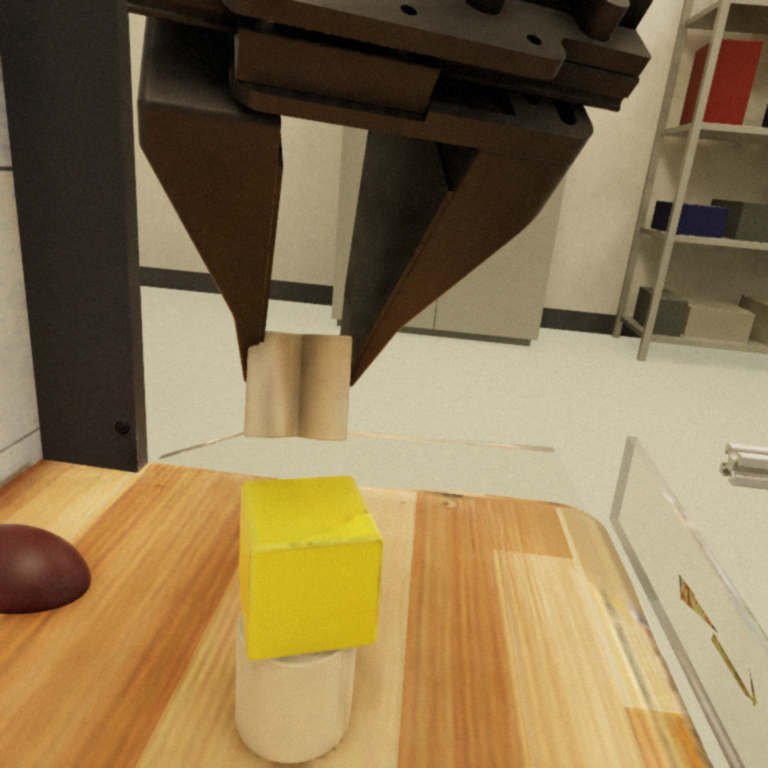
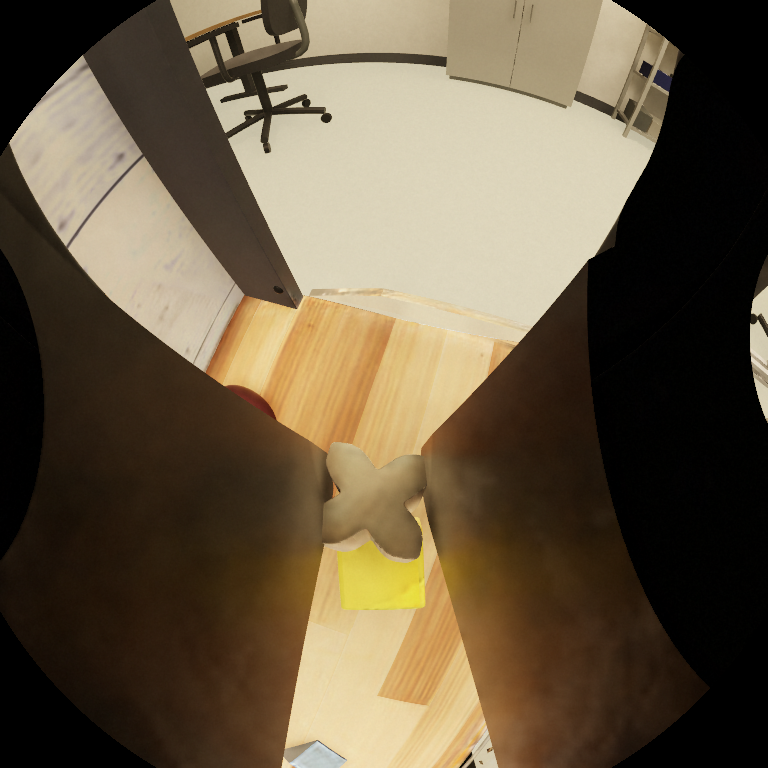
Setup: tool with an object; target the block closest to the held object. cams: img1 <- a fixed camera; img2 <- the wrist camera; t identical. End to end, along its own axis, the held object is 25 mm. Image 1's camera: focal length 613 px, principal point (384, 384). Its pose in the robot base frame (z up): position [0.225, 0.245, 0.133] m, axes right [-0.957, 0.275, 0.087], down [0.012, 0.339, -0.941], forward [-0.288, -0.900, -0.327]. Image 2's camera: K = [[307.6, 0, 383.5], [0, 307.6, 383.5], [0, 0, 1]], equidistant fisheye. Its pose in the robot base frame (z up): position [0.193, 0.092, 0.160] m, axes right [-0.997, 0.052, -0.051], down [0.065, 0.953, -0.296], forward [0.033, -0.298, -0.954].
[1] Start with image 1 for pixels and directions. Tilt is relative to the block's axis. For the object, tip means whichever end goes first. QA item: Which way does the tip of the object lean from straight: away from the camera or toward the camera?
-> The tip leans 18° toward the camera.

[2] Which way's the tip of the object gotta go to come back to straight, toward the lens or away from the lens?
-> Away

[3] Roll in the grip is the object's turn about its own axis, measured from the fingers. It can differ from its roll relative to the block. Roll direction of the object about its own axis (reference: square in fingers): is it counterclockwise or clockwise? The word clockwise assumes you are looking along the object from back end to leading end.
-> Clockwise

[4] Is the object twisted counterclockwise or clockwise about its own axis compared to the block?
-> Clockwise

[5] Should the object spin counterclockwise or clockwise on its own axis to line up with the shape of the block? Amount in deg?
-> Counterclockwise, 13°

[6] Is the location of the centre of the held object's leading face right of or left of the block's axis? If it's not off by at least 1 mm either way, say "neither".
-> Left

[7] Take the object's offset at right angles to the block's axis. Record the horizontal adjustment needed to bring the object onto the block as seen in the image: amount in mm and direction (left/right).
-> 3.3 mm right

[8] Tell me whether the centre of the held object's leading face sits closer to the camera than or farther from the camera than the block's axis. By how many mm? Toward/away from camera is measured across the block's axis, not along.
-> Farther, 19.8 mm

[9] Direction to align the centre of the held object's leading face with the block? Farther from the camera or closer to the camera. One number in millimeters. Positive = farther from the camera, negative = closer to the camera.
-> -19.8
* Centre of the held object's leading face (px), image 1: (298, 433)
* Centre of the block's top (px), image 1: (308, 506)
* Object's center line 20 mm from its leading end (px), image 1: (302, 354)
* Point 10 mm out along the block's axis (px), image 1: (310, 467)
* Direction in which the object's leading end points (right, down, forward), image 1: [-0.05, 1.00, 0.02]
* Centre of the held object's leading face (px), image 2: (375, 517)
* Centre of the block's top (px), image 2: (380, 572)
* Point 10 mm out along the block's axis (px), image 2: (378, 582)
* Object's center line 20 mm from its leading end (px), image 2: (372, 503)
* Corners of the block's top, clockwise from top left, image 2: (335, 531), (421, 527), (425, 608), (340, 610)
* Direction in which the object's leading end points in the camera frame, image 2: [0.01, 0.57, 0.82]
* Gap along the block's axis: 9.2 mm
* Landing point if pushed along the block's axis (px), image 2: (377, 513)
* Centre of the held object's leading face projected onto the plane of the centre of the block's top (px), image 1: (296, 466)

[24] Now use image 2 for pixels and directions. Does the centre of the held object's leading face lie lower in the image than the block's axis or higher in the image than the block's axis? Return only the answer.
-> Higher

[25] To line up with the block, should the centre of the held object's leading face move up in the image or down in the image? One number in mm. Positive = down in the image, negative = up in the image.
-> +20.1

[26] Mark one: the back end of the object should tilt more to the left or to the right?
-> left

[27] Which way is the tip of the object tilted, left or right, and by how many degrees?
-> Left, 2 degrees
